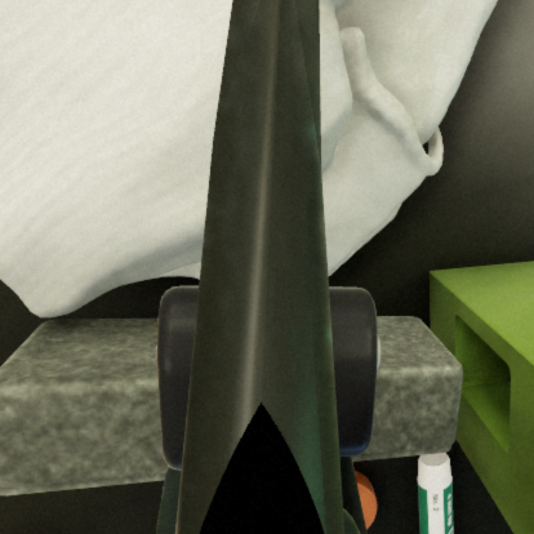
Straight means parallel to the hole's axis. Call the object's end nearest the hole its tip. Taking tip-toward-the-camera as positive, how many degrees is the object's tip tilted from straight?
-5 degrees
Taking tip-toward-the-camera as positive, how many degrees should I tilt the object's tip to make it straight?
5 degrees
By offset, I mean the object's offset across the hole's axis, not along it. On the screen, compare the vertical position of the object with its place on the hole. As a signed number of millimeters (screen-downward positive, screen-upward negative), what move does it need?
+2 mm
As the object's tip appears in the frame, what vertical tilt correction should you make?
Tip tilted up
